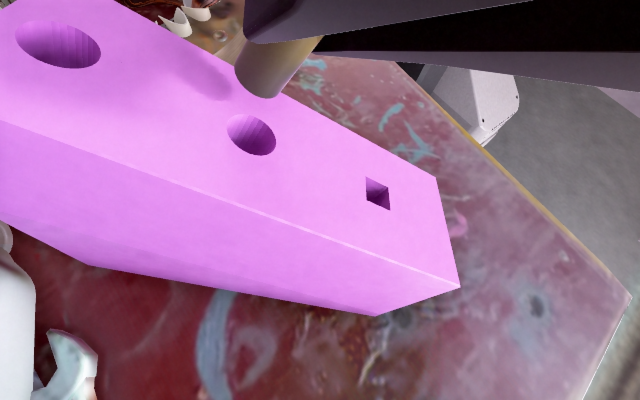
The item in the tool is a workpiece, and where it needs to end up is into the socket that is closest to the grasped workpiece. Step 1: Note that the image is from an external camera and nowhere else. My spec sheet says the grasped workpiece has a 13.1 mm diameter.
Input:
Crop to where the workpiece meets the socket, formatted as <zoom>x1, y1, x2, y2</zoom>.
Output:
<zoom>140, 0, 370, 230</zoom>
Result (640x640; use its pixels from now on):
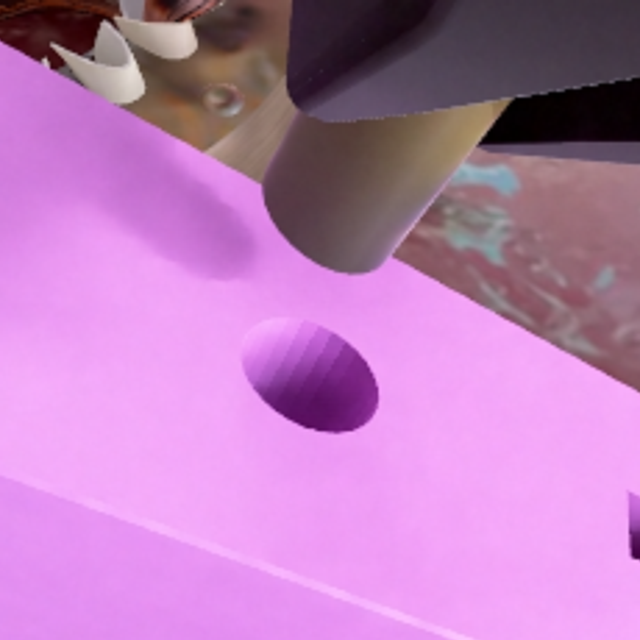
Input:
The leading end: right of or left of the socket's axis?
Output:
Left
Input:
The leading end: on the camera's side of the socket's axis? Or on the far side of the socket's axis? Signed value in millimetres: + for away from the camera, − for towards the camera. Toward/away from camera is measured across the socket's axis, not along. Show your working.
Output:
Leading end at (329, 215), socket at (312, 373)
Gap along the axis ≈ 12.0 mm
Pushed straight in, it lands at (285, 304)
Its miss has a component of 46.6 px away from the camera
Scale that way ≈ 6.48 px/mm
Offset = 46.6 / 6.48 = 7.2 mm
Answer: +7.2
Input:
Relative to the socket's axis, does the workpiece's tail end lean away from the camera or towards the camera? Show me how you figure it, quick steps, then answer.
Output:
Leading end at (329, 215)
10 mm back along its center line: (378, 138)
If it were straight, that would be at (374, 124)
The difference has a component of 7.4 px towards the camera
At about 5.8 px/mm, that's 7.4 / 5.8 = 1.3 mm
Its tail end leans asin(1.3 / 10) = 7° that way, so its leading end points away from the camera
Answer: Towards
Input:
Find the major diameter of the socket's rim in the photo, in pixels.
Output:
151 px
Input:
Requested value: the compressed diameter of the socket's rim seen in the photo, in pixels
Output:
98 px
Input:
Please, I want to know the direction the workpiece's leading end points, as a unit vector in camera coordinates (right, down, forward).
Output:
[-0.57, 0.35, 0.74]
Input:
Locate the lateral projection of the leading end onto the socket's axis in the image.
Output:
(361, 289)
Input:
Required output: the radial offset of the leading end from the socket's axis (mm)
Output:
9.1 mm
